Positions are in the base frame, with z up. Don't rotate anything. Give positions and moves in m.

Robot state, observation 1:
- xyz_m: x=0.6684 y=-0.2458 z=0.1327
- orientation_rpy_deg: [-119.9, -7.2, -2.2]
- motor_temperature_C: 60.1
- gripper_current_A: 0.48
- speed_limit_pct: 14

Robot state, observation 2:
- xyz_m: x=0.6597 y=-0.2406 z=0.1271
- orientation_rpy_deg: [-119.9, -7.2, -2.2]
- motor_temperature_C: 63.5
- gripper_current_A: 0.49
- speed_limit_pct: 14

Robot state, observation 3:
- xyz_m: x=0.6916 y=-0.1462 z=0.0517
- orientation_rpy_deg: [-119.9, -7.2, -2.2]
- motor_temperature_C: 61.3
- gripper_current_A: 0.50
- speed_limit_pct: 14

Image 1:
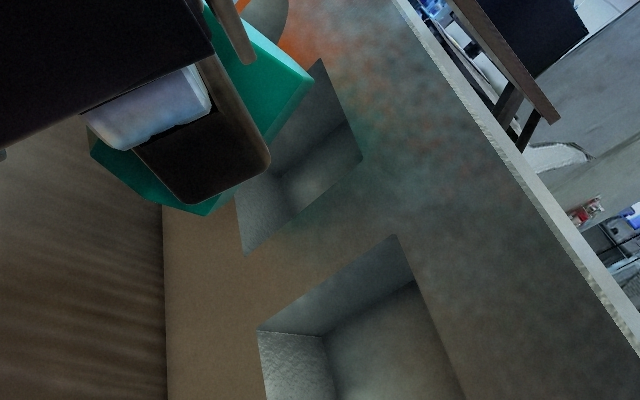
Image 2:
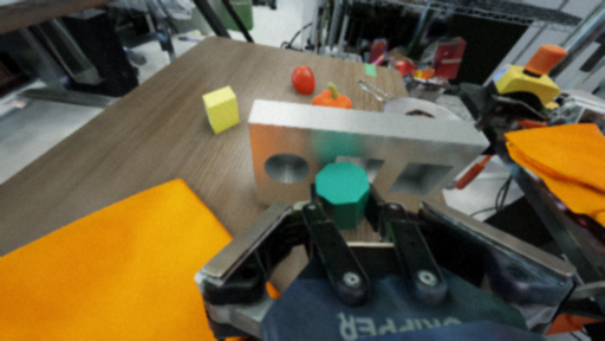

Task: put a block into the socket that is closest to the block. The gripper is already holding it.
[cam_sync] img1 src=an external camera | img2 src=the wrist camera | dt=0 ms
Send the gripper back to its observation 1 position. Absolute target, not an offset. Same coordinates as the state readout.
x=0.6684 y=-0.2458 z=0.1327
